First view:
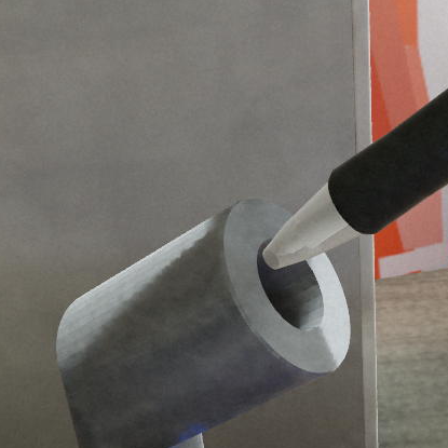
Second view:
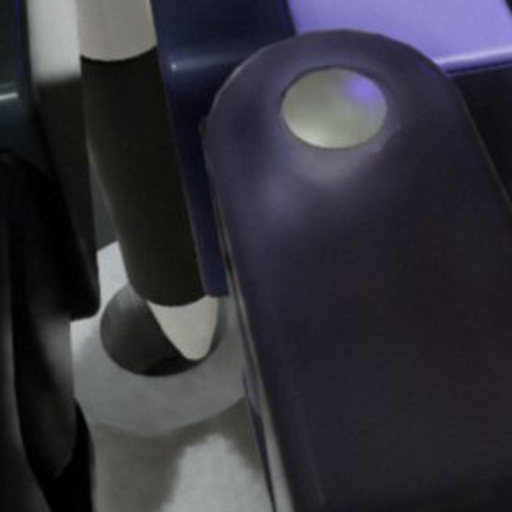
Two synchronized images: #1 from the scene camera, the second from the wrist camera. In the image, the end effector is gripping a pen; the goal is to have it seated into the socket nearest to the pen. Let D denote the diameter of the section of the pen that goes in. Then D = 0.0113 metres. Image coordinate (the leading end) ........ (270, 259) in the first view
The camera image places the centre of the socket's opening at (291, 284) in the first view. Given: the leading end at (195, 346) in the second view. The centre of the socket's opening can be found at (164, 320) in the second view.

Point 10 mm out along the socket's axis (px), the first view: (339, 258)
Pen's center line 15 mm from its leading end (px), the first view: (341, 210)
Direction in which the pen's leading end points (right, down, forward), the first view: [-0.77, 0.45, 0.45]
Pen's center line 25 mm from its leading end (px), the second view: (168, 225)
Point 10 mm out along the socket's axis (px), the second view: (152, 271)
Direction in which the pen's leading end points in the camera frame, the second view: [0.07, 0.71, 0.70]
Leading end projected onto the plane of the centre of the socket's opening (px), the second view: (197, 355)
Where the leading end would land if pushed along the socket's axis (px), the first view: (261, 264)
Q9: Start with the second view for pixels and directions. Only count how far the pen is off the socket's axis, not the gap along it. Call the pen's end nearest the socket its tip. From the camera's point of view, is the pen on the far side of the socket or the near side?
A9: The near side
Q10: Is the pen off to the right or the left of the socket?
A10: It's off to the right.
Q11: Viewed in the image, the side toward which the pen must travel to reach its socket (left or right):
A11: Left
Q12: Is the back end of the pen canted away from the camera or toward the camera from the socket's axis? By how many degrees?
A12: 5° toward
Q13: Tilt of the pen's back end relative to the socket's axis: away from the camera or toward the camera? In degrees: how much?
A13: 5° toward
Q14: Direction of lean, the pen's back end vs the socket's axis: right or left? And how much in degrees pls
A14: 1° left
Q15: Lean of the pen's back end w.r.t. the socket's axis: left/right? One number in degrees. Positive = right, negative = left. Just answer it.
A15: -1
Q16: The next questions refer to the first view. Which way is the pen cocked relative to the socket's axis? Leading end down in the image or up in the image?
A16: Down
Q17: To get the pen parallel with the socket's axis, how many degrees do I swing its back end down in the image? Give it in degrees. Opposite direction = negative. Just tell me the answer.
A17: +5
